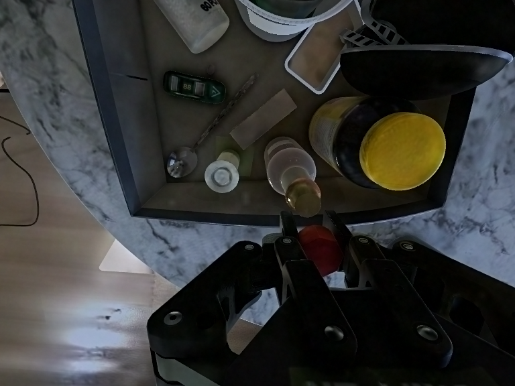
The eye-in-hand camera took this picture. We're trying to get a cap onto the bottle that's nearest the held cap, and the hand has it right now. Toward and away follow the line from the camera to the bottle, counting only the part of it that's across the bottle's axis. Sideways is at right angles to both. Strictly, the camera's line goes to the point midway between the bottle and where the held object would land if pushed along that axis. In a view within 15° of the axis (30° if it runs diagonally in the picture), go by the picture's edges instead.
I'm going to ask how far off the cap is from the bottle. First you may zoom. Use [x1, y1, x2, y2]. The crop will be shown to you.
[240, 170, 360, 290]
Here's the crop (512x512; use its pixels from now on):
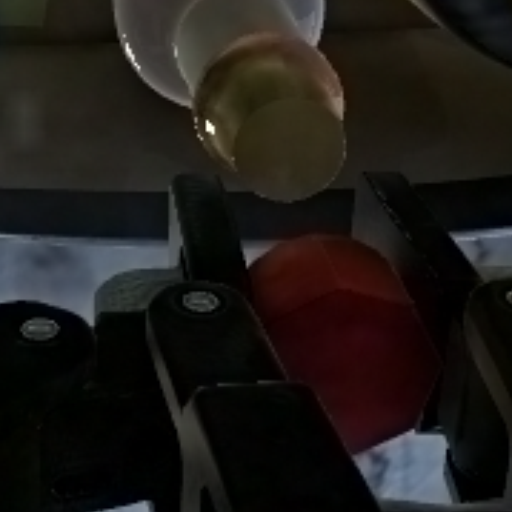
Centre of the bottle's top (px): (289, 150)
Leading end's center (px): (317, 313)
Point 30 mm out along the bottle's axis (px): (332, 235)
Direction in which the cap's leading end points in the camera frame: [-0.01, -0.32, 0.95]
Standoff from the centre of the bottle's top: 3.44 cm
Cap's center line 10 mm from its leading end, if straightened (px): (334, 355)
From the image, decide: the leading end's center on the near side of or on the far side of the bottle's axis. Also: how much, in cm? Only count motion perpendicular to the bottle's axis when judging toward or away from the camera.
Far side, 0.74 cm
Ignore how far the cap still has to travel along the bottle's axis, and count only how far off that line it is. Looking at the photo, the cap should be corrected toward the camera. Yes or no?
Yes
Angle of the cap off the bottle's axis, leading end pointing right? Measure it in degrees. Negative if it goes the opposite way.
0
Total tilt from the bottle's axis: 1°
